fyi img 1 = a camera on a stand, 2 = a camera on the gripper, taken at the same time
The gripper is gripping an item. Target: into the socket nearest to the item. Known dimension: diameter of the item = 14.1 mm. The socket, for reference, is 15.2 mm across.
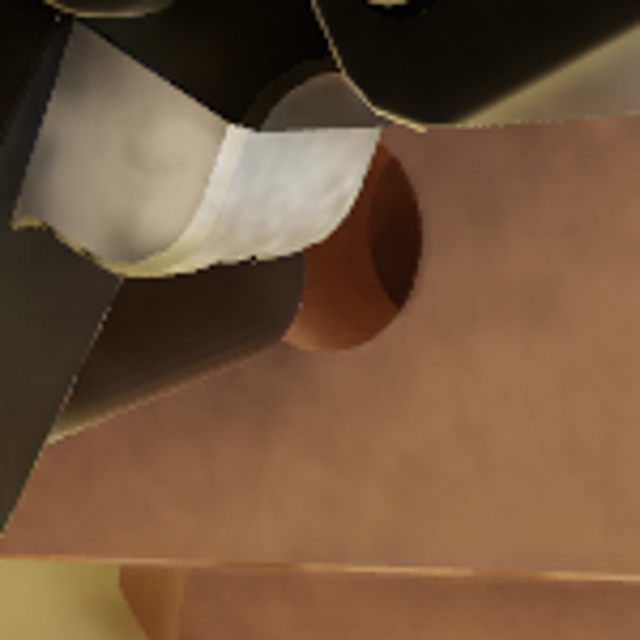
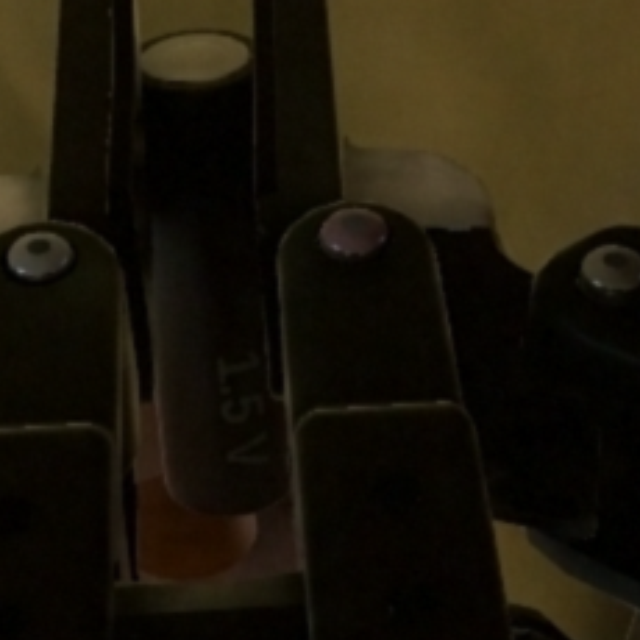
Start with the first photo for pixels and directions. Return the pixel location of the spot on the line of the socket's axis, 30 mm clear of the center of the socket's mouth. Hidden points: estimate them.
(46, 248)
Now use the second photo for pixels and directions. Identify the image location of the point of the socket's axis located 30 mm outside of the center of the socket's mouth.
(188, 307)
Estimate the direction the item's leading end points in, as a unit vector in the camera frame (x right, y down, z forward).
[0.05, 0.86, 0.51]
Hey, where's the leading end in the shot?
(233, 488)
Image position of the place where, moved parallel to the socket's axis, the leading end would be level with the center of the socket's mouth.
(233, 493)
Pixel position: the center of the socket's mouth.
(183, 524)
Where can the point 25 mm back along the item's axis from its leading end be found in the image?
(215, 287)
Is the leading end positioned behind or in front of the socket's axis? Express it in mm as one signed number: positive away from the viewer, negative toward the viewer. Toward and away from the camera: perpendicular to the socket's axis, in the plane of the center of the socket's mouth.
4.6
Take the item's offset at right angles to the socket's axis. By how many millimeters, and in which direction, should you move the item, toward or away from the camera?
4.6 mm toward the camera
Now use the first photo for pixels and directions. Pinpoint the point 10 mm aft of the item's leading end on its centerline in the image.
(145, 284)
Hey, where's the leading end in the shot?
(231, 252)
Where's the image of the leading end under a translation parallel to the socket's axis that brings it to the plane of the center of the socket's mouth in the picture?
(238, 251)
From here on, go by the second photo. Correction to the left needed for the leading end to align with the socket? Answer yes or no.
yes
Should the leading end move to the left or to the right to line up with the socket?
left
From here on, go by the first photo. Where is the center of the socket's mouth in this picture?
(323, 236)
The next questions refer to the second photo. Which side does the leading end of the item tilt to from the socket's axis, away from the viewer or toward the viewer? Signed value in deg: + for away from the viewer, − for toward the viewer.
-9
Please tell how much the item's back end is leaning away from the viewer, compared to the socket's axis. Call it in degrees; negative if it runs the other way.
9
